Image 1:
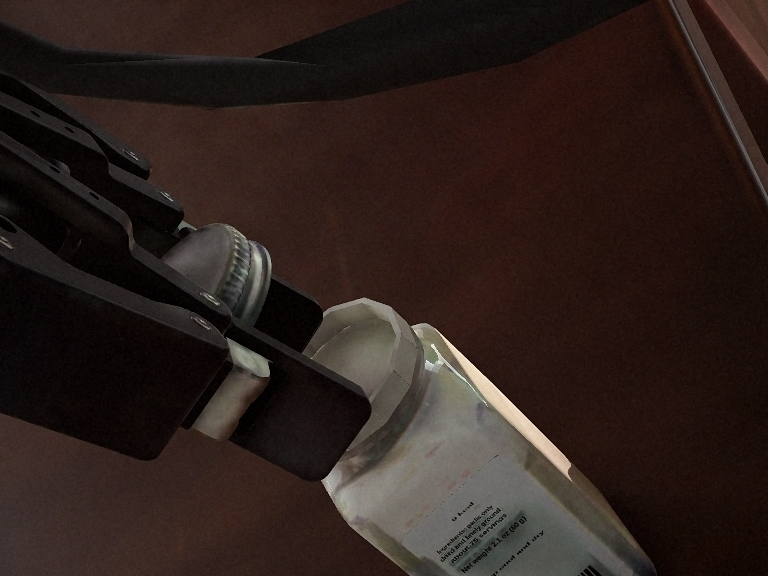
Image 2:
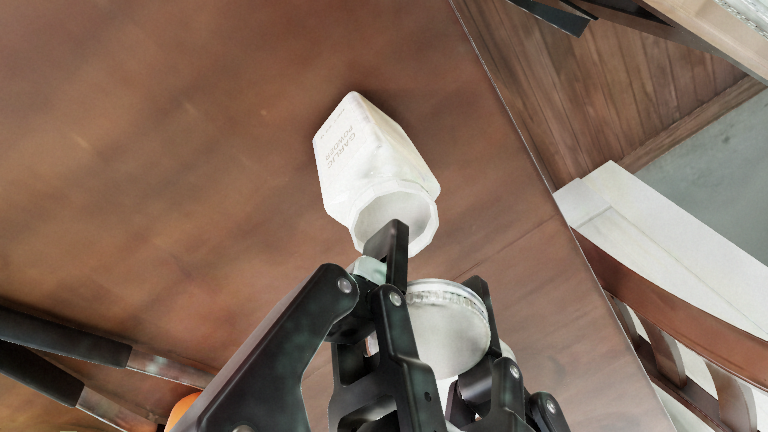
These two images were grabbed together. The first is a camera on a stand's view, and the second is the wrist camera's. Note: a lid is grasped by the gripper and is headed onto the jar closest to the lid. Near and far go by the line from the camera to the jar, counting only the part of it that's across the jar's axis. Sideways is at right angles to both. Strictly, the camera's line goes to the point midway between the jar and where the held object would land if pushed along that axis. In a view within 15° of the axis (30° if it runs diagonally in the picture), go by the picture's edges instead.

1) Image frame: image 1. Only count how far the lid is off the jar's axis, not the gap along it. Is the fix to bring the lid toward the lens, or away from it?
Away from the lens, 10.0 mm.
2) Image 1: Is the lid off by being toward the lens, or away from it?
Toward the lens, 10.0 mm.
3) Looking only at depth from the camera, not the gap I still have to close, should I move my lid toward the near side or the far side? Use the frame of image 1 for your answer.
Toward the far side.
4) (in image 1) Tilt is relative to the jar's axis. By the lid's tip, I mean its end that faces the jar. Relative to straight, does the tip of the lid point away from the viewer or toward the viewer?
toward
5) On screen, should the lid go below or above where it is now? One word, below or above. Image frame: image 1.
above
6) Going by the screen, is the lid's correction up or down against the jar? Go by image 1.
The correction is up on the screen.
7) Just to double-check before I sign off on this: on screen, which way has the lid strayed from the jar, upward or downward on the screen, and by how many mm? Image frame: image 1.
Downward, 12.5 mm
